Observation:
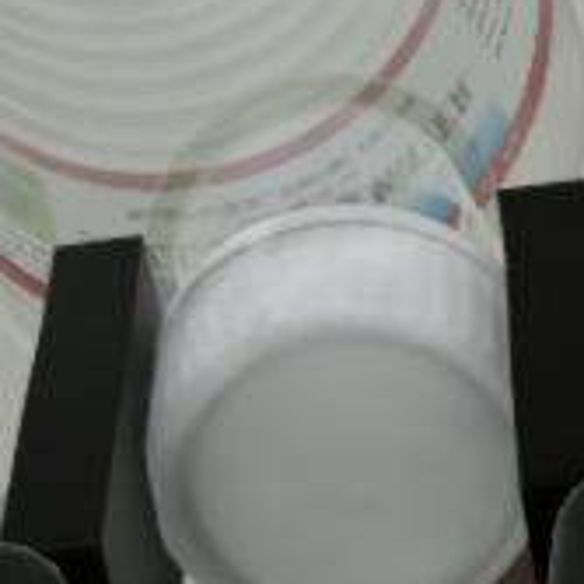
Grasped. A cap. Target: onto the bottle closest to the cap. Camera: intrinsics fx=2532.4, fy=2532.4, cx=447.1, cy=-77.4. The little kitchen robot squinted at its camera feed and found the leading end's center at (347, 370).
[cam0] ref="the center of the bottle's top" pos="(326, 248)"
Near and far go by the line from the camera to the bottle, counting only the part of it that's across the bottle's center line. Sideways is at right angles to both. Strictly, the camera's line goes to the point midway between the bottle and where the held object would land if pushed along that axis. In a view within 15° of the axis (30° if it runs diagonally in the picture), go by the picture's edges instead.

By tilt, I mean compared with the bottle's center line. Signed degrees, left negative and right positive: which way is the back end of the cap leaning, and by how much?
-12.9°

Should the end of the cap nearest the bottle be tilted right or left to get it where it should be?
left
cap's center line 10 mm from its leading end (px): (345, 447)
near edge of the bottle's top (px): (259, 96)
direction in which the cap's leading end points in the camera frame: [-0.02, -0.38, 0.92]
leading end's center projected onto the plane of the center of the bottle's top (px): (299, 258)
